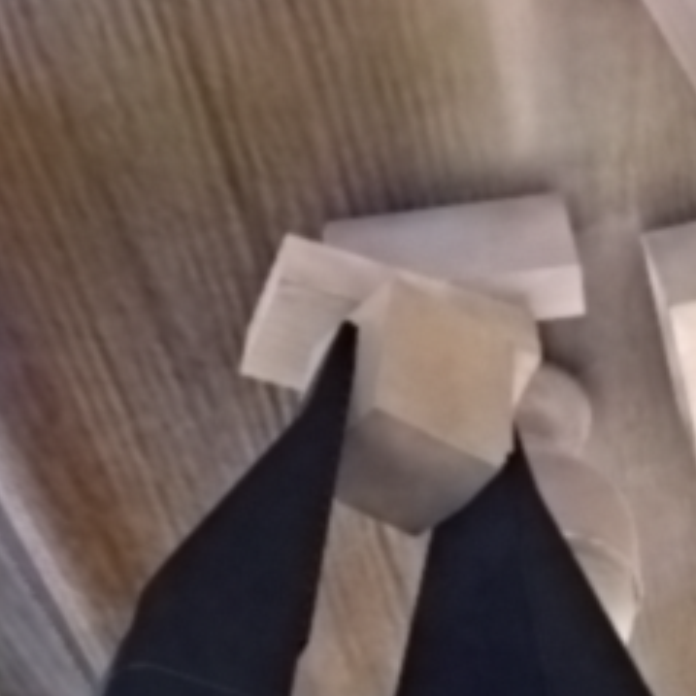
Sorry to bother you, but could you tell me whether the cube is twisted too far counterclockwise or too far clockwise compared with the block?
Clockwise
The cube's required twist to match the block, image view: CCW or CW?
CCW
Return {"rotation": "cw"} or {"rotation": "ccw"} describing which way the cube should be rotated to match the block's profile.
{"rotation": "ccw"}
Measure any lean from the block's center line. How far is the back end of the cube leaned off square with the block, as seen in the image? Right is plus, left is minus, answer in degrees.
-7°
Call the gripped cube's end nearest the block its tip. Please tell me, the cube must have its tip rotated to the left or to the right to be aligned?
To the left.
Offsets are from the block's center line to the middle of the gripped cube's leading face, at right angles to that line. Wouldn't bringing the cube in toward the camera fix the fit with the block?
No
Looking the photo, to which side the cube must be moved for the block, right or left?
Left
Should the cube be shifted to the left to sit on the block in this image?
Yes
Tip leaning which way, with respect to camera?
Toward the camera.
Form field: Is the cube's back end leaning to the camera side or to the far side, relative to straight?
The back end leans 6° to the far side.
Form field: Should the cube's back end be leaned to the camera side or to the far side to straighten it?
The back end should be leaned 6° to the camera side.
